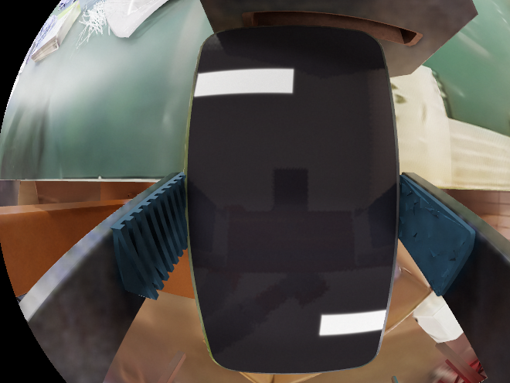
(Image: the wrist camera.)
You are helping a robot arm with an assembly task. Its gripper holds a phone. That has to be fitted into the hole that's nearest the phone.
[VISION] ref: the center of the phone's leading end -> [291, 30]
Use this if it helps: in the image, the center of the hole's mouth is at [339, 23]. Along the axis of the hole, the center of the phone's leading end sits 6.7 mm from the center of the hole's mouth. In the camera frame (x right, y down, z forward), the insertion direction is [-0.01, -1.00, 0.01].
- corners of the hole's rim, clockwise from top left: [250, 12], [417, 33], [407, 45], [253, 28]
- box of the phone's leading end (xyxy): [216, 23, 366, 41]
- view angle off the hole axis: 45°
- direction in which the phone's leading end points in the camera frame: [-0.01, -1.00, 0.00]
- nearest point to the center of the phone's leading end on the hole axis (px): [340, 32]
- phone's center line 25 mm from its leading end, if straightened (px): [292, 74]
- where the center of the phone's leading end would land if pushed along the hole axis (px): [291, 21]
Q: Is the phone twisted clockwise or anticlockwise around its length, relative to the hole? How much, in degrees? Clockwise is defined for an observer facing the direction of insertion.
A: anticlockwise, 1°
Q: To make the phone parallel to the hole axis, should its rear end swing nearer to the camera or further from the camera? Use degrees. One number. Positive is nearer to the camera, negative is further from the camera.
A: 1
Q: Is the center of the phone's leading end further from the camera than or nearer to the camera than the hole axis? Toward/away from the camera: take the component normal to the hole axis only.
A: nearer
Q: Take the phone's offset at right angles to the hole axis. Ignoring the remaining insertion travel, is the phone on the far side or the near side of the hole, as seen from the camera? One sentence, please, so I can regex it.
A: It is on the near side.
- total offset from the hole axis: 21.9 mm
